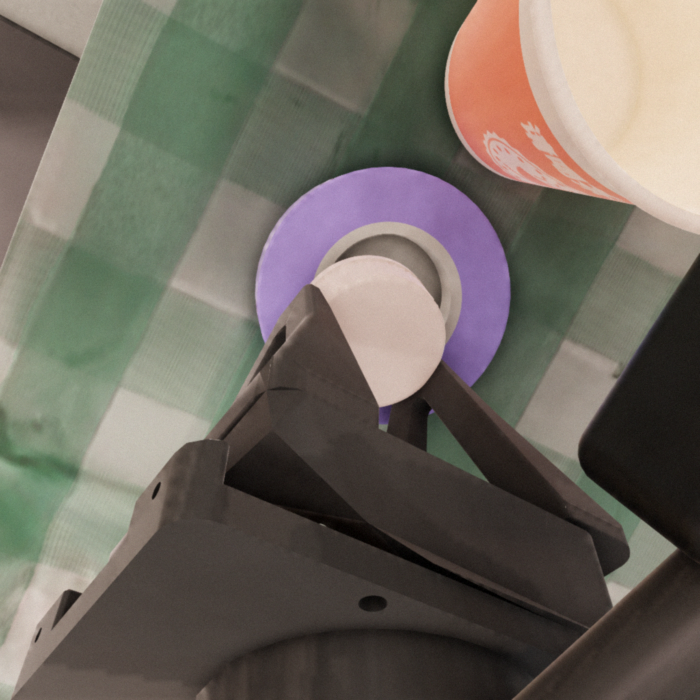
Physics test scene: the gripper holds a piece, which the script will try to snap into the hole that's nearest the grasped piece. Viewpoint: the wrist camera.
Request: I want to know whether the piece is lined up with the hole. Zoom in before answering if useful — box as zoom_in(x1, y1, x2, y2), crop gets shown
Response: zoom_in(230, 180, 520, 470)
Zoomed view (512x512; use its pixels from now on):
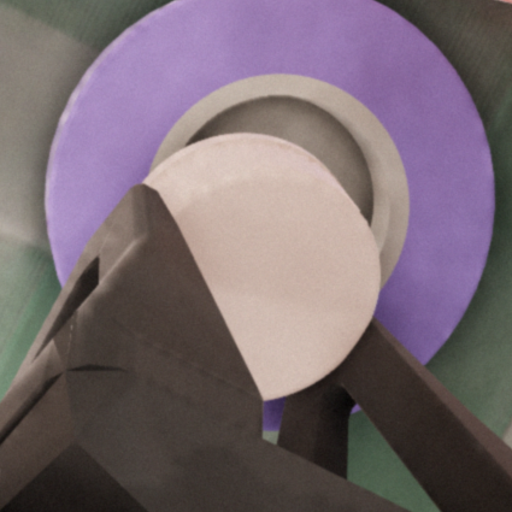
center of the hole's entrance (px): (278, 211)
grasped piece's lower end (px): (236, 251)
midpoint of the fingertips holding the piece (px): (229, 272)
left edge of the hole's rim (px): (163, 214)
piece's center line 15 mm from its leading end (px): (258, 288)
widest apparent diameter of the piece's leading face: 244 px
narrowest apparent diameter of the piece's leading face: 220 px
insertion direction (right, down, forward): [-0.15, -0.18, 0.97]
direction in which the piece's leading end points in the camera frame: [-0.20, -0.39, 0.90]
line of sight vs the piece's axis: 25°
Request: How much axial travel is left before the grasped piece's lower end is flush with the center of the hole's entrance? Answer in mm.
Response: Hard to tell from nearly end-on: roughly 6 to 29 mm. A side view would help.
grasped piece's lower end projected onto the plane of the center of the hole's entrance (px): (220, 237)
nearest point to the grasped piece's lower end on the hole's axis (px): (298, 223)
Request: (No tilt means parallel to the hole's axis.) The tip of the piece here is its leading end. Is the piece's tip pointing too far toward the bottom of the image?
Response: No
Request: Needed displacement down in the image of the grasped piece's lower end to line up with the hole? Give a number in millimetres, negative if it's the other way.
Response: -4.1
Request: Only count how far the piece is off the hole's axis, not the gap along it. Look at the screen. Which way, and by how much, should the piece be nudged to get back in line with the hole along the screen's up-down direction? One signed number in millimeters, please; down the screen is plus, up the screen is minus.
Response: -4.1 mm
